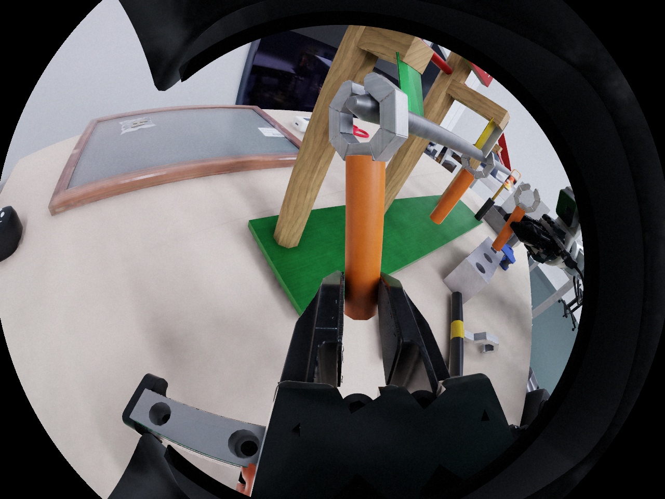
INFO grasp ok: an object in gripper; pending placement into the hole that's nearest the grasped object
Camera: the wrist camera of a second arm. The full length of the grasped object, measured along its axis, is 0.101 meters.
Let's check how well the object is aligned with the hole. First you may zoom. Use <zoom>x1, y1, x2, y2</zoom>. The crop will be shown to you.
<zoom>440, 190, 540, 290</zoom>
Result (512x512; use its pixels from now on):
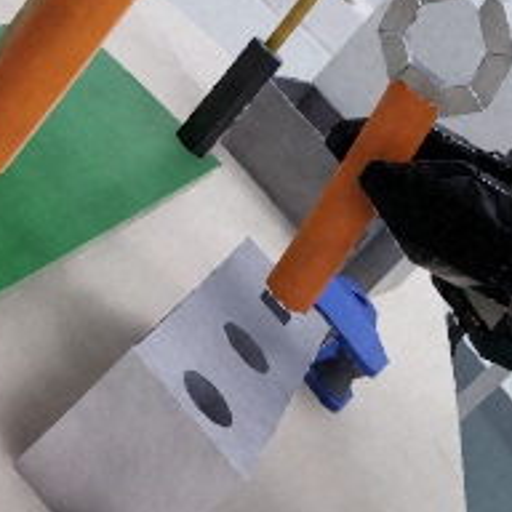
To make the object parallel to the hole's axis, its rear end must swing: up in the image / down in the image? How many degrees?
9° down
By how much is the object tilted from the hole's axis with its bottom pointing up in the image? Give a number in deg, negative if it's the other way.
-9
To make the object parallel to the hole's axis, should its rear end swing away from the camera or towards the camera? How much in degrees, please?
10° away
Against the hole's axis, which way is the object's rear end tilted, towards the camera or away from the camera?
Towards
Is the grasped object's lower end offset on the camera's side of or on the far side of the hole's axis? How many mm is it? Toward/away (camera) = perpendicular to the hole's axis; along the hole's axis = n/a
Unclear from this view: probably between 0 mm and 11 mm to the far side. I'd look again from closer, or from another side.
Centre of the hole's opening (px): (246, 347)
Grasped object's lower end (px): (288, 294)
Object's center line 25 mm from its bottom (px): (335, 224)
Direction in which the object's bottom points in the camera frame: [-0.14, 0.72, 0.68]
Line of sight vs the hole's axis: 71°
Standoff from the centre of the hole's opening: 18 mm
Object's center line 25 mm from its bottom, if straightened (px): (348, 231)
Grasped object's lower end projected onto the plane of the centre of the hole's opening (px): (244, 338)
